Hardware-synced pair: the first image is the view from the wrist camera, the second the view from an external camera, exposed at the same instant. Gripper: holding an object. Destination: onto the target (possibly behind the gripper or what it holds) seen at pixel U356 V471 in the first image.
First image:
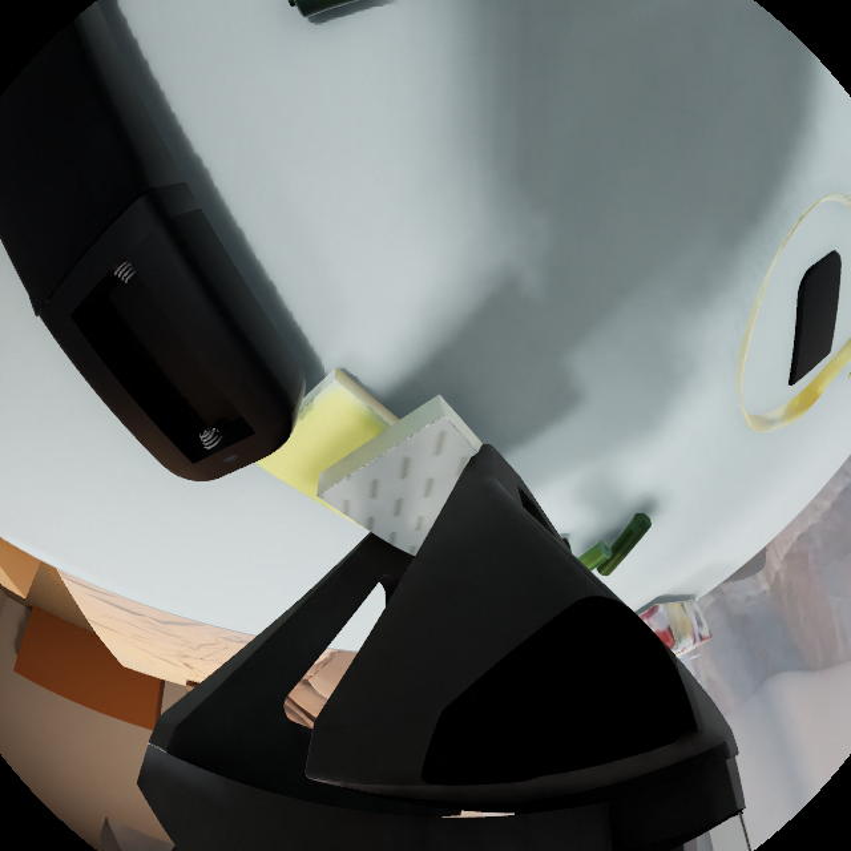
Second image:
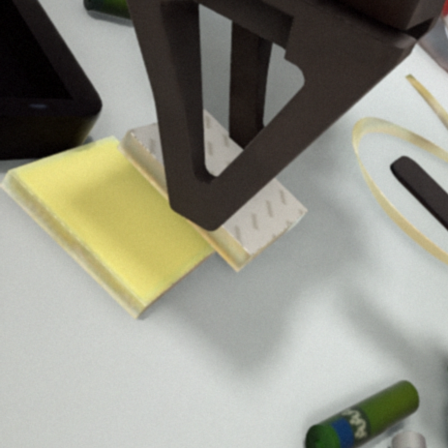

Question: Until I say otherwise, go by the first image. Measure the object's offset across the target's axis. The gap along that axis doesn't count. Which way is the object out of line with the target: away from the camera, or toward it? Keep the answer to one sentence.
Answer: It is out of line toward the camera.

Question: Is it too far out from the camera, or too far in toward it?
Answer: Too far in toward the camera, 2.1 mm.

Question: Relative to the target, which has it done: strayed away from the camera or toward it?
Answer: toward

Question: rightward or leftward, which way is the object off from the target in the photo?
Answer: rightward

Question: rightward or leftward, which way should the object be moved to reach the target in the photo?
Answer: leftward

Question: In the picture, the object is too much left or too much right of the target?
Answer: Too much right

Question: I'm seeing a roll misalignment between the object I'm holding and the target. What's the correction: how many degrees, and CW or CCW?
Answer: 4° CCW

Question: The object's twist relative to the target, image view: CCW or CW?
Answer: CW

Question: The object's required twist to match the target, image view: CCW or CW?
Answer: CCW
